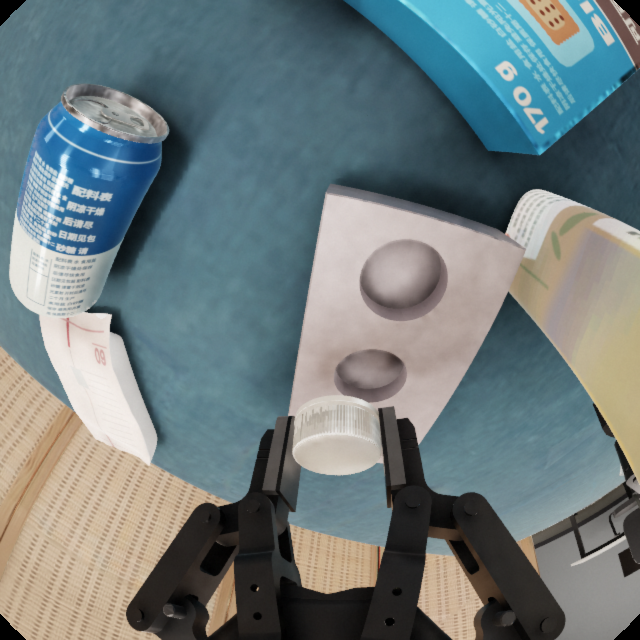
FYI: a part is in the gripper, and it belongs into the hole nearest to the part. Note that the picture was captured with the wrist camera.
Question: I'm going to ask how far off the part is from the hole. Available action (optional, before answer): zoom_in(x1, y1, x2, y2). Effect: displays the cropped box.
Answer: zoom_in(220, 290, 470, 540)
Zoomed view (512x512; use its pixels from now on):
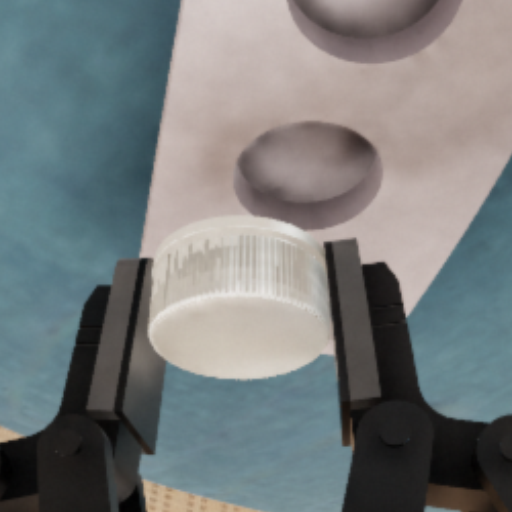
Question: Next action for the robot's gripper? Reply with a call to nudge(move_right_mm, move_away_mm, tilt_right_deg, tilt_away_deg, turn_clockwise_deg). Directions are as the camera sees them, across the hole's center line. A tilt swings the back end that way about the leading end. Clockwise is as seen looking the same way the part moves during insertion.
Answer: nudge(15.4, 2.8, -2, -3, 0)
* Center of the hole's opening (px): (308, 180)
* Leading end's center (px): (240, 270)
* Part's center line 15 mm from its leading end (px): (239, 331)
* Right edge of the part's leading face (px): (328, 267)
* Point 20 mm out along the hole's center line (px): (311, 241)
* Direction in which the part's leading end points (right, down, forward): [0.06, -0.58, 0.81]
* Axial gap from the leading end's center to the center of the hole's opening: 30 mm
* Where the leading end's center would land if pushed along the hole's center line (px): (246, 173)
